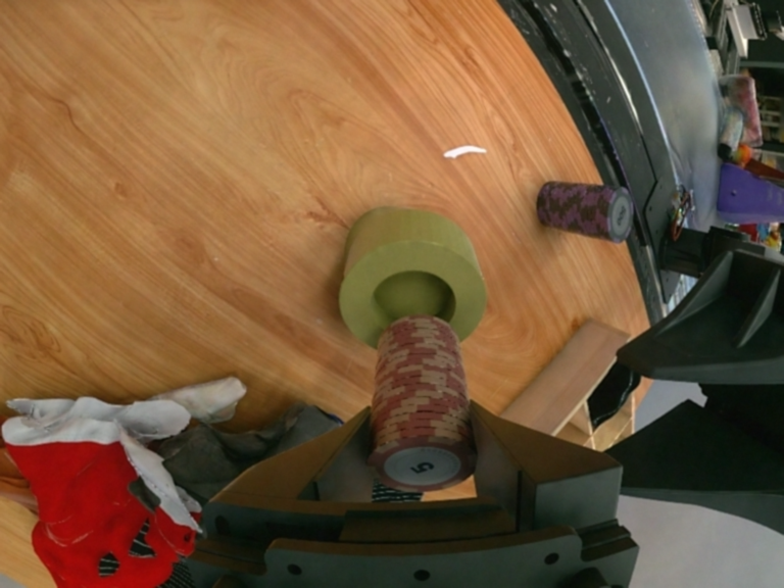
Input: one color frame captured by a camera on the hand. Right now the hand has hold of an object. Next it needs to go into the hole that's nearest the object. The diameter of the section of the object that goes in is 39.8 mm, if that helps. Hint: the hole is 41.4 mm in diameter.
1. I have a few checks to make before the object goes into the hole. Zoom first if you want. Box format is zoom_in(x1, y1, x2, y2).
zoom_in(240, 200, 600, 560)
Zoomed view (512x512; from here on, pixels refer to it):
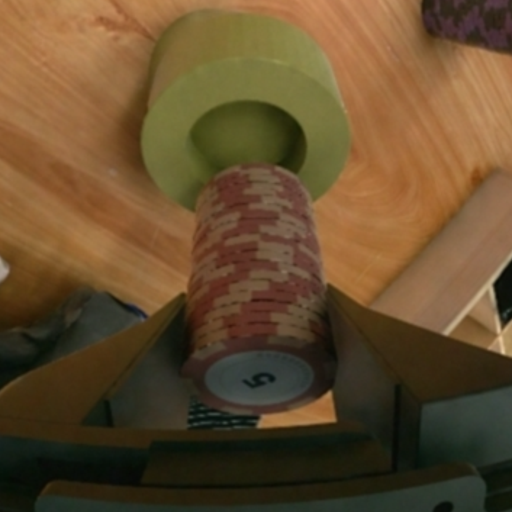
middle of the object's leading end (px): (254, 210)
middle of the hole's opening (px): (246, 151)
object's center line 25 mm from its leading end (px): (256, 262)
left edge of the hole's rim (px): (184, 154)
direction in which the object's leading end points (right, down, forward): [0.04, -0.52, 0.86]
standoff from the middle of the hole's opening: 10.9 mm
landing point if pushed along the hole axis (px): (253, 188)
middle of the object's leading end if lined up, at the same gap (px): (246, 173)
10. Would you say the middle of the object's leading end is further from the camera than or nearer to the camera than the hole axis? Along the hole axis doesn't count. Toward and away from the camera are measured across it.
further
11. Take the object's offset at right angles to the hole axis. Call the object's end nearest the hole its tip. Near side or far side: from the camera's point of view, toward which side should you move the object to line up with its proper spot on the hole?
Near side
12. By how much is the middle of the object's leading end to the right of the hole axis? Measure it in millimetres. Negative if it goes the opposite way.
2.1
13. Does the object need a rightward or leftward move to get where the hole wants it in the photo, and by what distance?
Leftward, 2.1 mm
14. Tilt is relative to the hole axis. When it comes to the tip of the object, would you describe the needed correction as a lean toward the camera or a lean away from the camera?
Toward
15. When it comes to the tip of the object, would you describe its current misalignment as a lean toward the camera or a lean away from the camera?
Away
